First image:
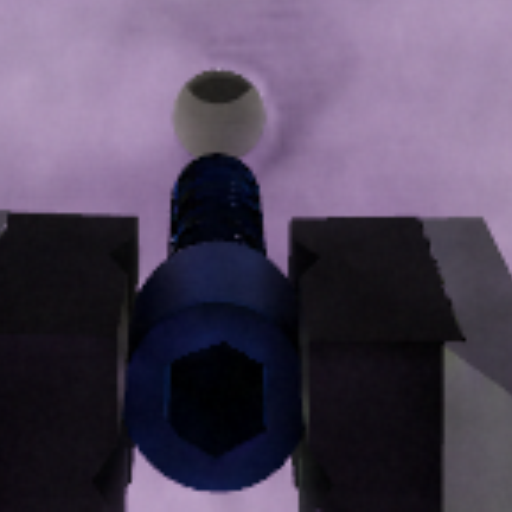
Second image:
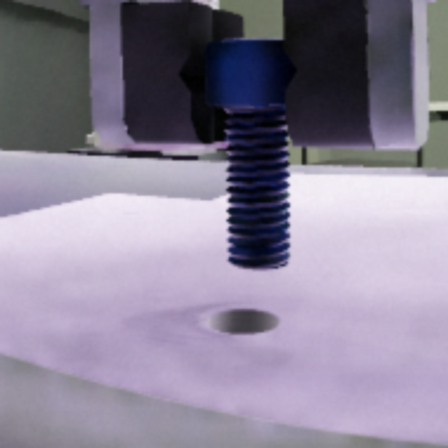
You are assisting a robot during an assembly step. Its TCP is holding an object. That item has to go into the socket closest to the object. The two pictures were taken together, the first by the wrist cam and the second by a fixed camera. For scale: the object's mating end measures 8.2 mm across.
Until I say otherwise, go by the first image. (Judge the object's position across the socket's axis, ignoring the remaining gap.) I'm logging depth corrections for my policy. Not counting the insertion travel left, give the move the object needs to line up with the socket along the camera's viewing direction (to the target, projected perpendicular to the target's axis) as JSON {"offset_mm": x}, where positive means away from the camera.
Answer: {"offset_mm": -4}
